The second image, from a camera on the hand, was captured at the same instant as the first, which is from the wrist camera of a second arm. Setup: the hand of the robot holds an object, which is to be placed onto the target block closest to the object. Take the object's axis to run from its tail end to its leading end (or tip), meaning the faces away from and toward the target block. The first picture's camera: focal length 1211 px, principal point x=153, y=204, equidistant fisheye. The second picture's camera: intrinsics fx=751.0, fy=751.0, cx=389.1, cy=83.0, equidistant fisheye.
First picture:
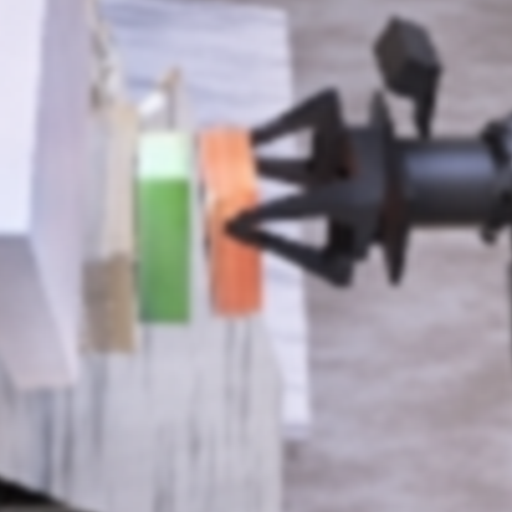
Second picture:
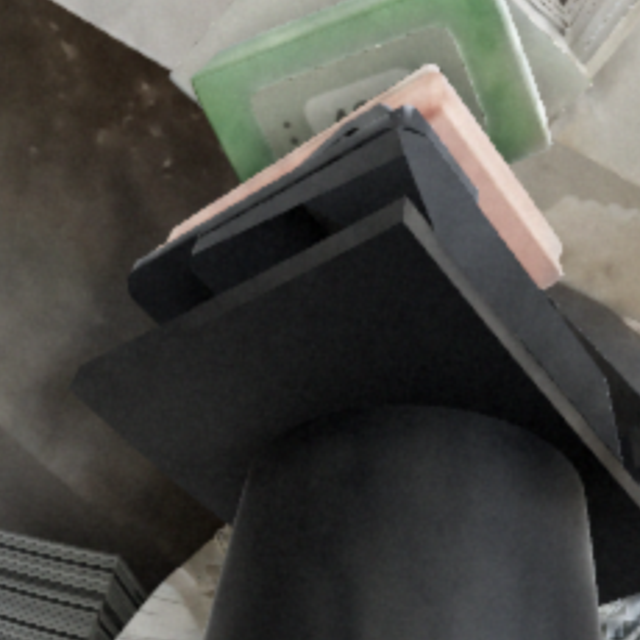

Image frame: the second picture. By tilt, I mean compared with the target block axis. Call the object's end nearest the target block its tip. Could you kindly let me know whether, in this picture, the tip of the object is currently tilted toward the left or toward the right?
The tip is tilted toward the left.

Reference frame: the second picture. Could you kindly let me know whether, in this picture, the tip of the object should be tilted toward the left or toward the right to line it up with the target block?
The tip should be tilted toward the right.

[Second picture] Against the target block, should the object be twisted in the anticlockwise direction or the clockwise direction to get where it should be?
clockwise

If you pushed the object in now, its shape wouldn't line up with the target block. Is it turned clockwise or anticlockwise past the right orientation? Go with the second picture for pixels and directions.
It's turned anticlockwise past it.

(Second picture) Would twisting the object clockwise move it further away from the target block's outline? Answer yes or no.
No

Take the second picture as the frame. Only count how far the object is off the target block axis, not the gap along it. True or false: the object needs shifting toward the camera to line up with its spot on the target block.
True

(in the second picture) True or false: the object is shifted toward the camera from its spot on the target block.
False
